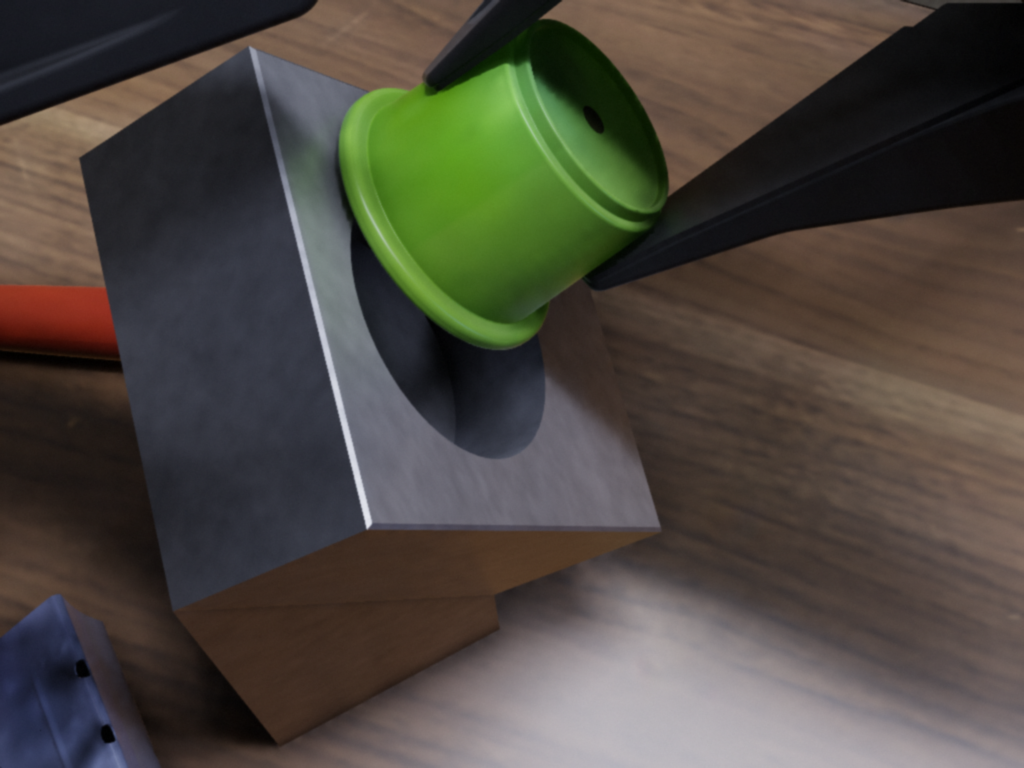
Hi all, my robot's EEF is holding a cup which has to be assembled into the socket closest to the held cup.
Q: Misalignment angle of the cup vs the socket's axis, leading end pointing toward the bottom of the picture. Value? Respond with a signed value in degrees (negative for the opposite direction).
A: 5
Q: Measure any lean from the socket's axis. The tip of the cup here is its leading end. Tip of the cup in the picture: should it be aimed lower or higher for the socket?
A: higher
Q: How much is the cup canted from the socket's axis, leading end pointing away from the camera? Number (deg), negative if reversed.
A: 1
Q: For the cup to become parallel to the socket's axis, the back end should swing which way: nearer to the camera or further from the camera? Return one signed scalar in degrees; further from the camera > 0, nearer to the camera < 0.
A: 1
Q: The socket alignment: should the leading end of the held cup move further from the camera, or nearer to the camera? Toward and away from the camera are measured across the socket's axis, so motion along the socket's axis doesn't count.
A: nearer
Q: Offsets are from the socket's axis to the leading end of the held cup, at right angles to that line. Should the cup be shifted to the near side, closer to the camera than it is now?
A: Yes
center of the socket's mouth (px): [454, 315]
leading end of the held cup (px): [443, 221]
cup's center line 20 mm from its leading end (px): [529, 163]
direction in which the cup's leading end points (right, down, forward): [-0.74, 0.43, 0.51]
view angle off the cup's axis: 60 deg
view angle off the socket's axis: 60 deg
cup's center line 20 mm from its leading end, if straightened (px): [535, 172]
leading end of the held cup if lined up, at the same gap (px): [467, 308]
